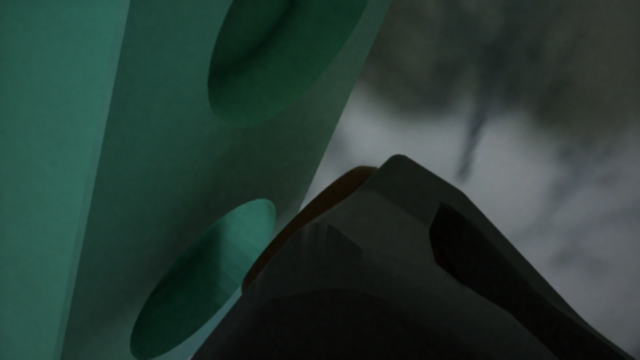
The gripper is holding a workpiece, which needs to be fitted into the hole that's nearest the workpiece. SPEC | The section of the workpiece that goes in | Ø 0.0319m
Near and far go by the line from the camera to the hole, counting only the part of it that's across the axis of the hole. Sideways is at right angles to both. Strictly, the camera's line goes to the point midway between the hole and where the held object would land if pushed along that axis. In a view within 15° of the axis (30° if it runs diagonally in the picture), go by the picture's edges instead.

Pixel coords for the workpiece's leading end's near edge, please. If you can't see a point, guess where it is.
[295, 213]
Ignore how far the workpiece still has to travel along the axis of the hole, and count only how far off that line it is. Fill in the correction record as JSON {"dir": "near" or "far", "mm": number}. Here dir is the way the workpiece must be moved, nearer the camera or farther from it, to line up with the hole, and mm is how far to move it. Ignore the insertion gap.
{"dir": "near", "mm": 1.0}
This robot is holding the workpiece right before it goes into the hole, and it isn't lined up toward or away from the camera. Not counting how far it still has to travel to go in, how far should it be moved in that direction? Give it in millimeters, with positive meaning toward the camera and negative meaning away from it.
+1.0 mm
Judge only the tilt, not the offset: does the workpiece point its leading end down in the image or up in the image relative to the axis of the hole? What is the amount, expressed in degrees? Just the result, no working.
5.5° up
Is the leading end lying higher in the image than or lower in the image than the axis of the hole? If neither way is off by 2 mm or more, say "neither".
higher
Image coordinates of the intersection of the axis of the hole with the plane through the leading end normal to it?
[236, 305]
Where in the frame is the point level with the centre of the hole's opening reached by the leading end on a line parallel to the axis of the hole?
[274, 204]
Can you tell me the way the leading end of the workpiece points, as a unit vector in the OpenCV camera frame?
[-0.71, -0.68, 0.18]
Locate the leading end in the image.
[303, 227]
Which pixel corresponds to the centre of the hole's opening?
[207, 280]
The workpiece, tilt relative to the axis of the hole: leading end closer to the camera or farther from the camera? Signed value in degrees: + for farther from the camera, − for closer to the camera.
-7.2
